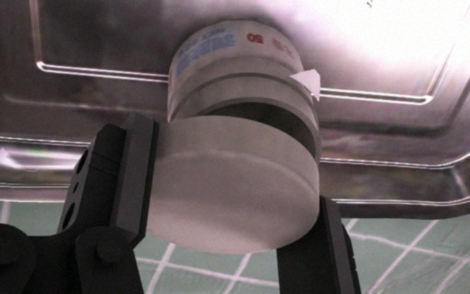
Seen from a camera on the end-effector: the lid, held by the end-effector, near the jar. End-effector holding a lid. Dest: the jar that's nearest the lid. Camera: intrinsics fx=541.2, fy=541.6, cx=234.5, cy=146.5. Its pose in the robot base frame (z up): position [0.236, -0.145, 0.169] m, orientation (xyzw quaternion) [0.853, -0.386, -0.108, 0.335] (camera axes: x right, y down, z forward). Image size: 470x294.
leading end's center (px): (224, 176)
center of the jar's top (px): (246, 158)
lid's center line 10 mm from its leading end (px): (221, 206)
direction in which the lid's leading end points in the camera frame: [0.07, -0.80, 0.60]
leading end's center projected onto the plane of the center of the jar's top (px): (222, 152)
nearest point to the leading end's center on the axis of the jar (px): (249, 182)

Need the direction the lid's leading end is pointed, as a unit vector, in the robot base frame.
[0.25, 0.03, -0.97]

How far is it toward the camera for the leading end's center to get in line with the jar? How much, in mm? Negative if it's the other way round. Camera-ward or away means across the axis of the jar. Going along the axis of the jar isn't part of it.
-3.7

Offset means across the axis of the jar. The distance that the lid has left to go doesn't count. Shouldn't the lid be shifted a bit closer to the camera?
No

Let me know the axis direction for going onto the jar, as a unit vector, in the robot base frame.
[0.00, 0.00, -1.00]

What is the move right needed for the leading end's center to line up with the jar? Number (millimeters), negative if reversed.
+7.1

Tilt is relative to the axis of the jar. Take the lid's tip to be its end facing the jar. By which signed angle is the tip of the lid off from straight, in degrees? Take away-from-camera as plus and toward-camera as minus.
-11°

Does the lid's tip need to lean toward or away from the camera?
It needs to lean away from the camera.

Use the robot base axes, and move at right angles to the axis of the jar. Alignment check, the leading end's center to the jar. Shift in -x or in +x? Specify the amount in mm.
+x, 2.7 mm
